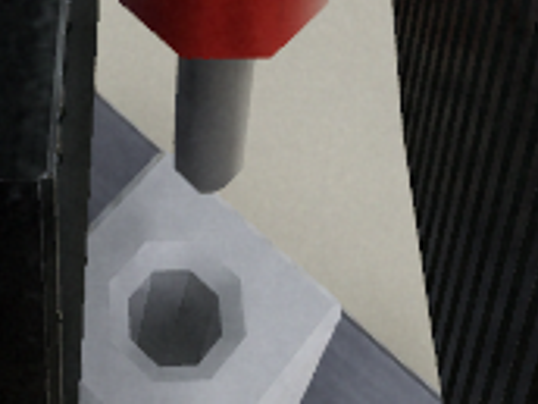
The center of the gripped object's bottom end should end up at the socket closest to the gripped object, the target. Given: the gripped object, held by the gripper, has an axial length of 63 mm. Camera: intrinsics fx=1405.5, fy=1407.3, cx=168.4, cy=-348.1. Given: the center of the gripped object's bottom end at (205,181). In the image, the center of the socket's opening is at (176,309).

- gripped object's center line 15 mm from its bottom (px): (212,97)
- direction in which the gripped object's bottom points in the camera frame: [-0.02, 0.72, 0.69]
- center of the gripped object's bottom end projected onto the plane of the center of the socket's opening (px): (184,263)
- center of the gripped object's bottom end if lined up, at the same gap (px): (197,229)
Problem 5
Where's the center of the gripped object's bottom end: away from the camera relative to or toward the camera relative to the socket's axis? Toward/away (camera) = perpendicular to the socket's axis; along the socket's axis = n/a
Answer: away
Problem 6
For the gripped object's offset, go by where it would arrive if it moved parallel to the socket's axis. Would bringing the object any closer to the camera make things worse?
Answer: No
